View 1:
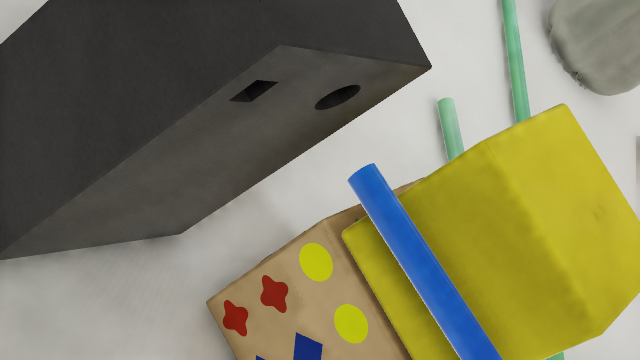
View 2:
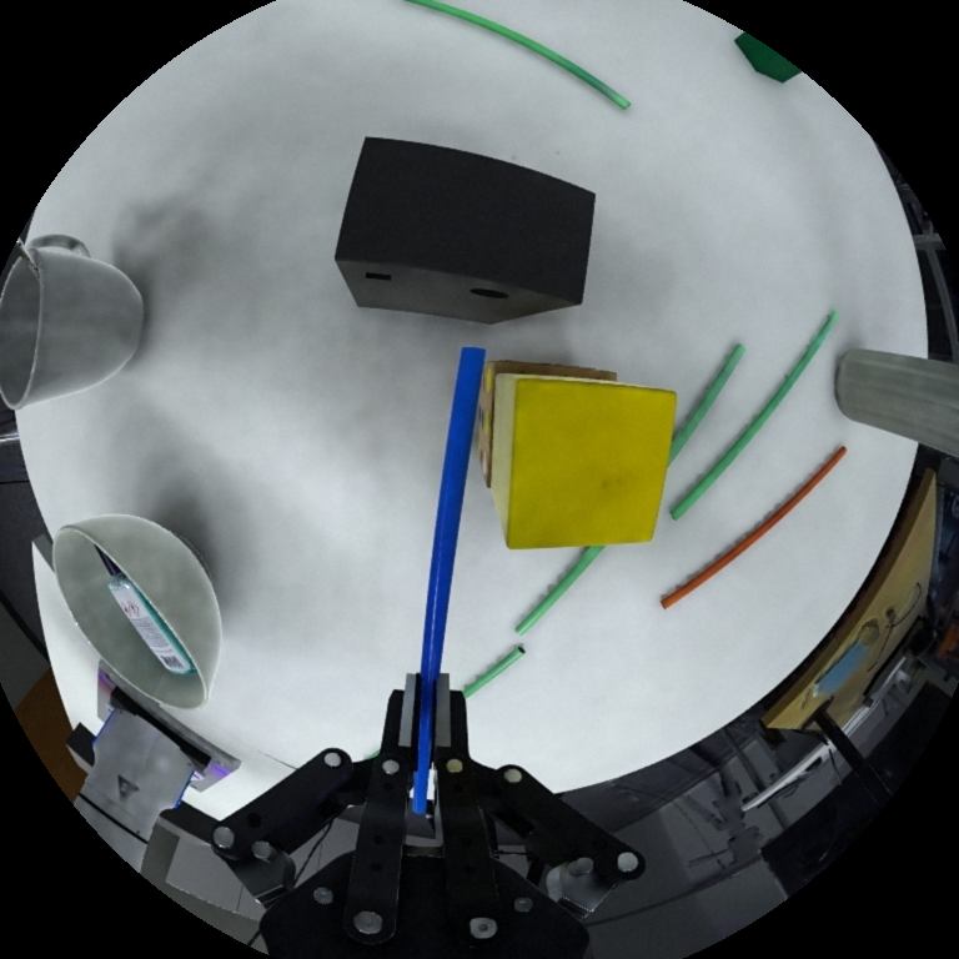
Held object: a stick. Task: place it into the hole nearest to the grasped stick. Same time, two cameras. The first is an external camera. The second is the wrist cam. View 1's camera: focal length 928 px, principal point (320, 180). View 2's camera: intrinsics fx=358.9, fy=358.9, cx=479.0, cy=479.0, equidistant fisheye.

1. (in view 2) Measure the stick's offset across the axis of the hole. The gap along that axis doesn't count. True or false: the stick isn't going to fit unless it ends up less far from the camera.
True
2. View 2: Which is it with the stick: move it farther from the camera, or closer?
Move it closer to the camera, 2 mm.
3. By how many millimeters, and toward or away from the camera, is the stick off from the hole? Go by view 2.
2 mm away from the camera.
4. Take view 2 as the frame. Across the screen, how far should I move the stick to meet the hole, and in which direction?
2 mm to the right
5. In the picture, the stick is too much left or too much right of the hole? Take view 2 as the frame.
Too much left
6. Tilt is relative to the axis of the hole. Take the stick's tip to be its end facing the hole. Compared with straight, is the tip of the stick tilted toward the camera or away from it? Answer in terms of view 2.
The tip is tilted 8° away from the camera.
